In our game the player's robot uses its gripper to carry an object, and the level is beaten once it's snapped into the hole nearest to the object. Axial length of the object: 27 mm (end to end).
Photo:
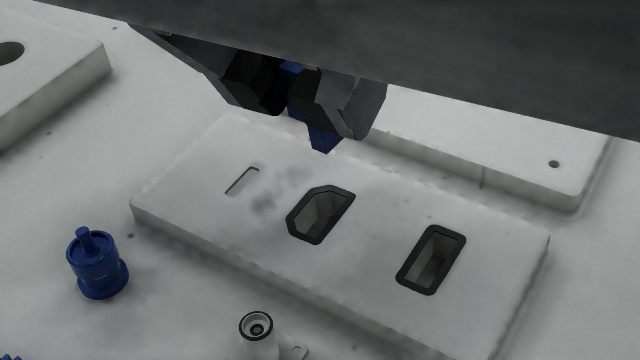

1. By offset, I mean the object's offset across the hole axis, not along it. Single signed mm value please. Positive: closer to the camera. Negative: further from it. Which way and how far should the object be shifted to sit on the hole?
9

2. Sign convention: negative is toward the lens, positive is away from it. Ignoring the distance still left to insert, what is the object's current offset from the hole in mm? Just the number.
9

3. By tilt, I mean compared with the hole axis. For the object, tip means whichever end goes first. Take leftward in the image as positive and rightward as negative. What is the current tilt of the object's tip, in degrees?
-5°

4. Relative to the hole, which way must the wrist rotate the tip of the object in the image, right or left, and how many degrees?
Left, 5 degrees

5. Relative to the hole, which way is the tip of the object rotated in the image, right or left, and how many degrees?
Right, 5 degrees

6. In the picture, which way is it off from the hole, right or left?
right

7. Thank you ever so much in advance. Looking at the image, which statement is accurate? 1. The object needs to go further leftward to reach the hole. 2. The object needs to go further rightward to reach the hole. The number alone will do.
1

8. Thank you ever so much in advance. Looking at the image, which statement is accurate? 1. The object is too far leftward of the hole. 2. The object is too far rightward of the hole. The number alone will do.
2
